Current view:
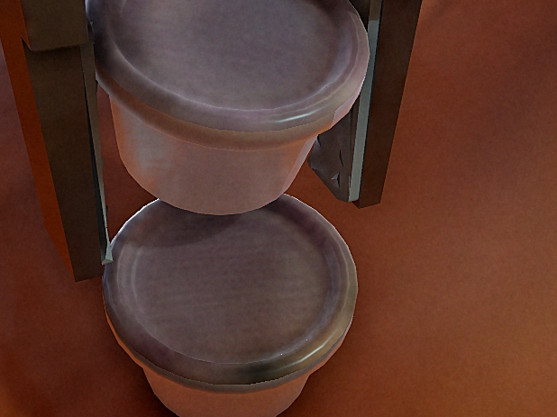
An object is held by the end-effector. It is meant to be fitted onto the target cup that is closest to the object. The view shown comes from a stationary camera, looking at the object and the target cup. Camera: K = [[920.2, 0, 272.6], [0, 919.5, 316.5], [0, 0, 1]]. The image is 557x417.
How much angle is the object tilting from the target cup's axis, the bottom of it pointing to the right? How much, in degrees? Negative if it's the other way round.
-6

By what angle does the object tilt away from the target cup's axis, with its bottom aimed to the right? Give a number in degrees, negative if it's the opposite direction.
-6

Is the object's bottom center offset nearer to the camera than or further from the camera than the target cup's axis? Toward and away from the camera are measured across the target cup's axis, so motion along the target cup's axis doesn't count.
Further

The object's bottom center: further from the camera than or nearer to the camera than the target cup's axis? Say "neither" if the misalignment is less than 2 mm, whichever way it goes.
Further

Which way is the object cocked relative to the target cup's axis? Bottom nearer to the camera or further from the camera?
Further

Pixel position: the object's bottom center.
(209, 147)

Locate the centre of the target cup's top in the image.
(230, 271)

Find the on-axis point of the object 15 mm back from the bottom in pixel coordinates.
(221, 78)

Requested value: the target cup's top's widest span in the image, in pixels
258 px

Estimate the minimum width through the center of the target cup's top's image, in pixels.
202 px

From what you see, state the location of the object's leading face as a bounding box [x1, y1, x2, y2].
[117, 83, 299, 218]

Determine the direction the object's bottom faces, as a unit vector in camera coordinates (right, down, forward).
[-0.17, 0.55, 0.82]

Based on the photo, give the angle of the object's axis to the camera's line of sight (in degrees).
44 degrees

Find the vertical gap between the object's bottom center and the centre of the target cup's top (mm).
8.2 mm

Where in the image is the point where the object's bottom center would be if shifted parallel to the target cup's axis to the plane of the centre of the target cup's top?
(209, 182)

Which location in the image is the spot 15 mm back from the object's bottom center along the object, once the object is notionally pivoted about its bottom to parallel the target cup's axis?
(210, 75)
